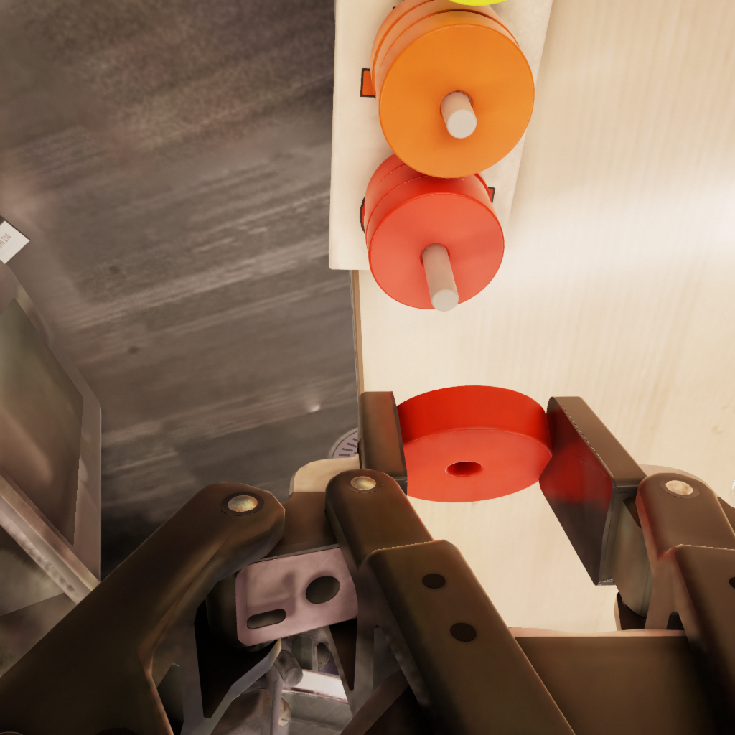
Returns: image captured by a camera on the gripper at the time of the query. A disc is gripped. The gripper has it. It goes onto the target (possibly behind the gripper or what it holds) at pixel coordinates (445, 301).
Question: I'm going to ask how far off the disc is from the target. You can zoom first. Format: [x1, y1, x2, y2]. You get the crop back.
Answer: [300, 240, 580, 520]
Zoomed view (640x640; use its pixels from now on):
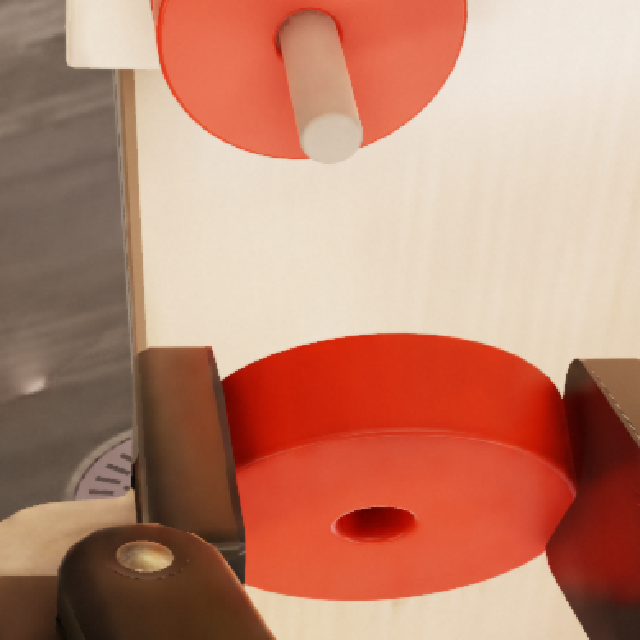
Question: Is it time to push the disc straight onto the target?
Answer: Not yet. Tilt the disc's back end 6° right and 16° to the near side, pivoting on its leading end. Move the disc 3 mm right and 9 mm to the near side. Then slide it straight on.
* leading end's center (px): [371, 429]
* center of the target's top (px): [332, 140]
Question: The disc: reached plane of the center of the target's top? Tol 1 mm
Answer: no
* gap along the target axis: 35 mm
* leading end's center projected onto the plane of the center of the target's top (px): [324, 208]
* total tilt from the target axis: 17°
